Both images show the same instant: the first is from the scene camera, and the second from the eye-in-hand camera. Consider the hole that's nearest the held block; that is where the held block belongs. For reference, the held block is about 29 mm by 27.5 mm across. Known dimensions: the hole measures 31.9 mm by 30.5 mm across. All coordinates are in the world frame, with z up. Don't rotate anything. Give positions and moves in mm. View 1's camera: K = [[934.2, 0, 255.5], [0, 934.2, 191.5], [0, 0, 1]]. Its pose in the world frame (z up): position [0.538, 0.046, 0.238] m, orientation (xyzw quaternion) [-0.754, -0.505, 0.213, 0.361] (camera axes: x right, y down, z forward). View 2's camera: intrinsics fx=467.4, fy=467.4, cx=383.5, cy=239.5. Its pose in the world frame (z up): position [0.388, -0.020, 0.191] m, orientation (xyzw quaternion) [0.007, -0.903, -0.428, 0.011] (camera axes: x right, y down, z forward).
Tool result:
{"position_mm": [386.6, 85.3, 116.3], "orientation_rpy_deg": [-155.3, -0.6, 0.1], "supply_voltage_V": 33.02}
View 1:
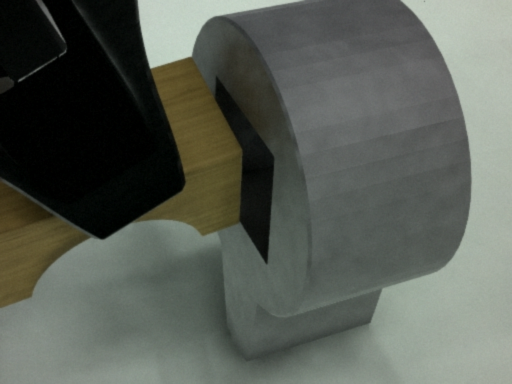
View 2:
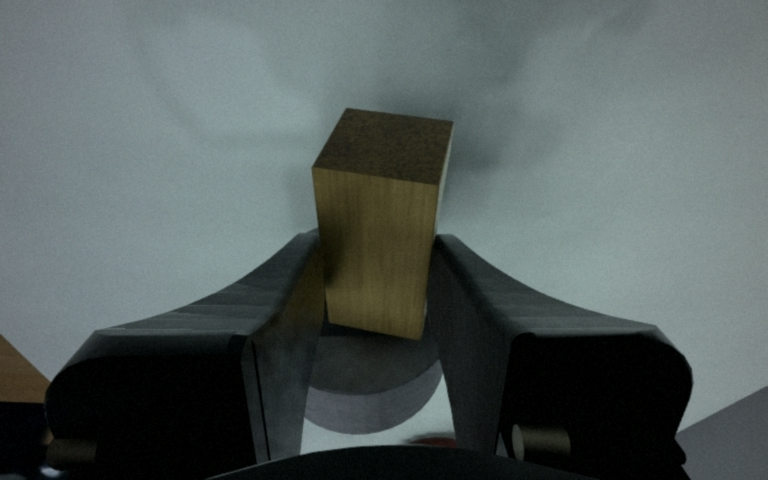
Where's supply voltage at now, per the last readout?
33.02 V
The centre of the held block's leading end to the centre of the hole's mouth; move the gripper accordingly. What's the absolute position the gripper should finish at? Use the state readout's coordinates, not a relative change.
[395.1, 88.0, 113.8]
